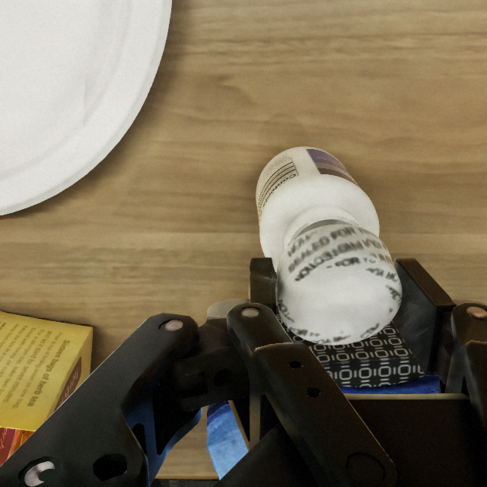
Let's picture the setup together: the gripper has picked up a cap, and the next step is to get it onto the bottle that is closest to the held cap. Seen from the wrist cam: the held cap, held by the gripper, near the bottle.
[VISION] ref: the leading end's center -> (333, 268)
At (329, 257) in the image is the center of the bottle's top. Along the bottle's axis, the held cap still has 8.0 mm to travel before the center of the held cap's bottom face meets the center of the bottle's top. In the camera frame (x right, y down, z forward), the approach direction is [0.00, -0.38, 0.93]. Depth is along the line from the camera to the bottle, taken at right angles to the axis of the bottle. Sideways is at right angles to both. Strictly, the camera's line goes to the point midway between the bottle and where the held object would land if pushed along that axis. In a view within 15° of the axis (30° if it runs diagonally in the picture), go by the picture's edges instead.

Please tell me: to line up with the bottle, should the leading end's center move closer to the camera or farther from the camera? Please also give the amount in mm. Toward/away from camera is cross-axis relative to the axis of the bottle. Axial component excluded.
0.3 mm closer
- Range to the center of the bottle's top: 17.7 cm
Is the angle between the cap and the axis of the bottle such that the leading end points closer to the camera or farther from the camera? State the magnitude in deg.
15 deg closer
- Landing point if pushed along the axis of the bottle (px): (329, 258)
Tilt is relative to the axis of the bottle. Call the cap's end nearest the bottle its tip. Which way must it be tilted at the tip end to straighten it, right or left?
left
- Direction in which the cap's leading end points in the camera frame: [-0.01, -0.62, 0.79]
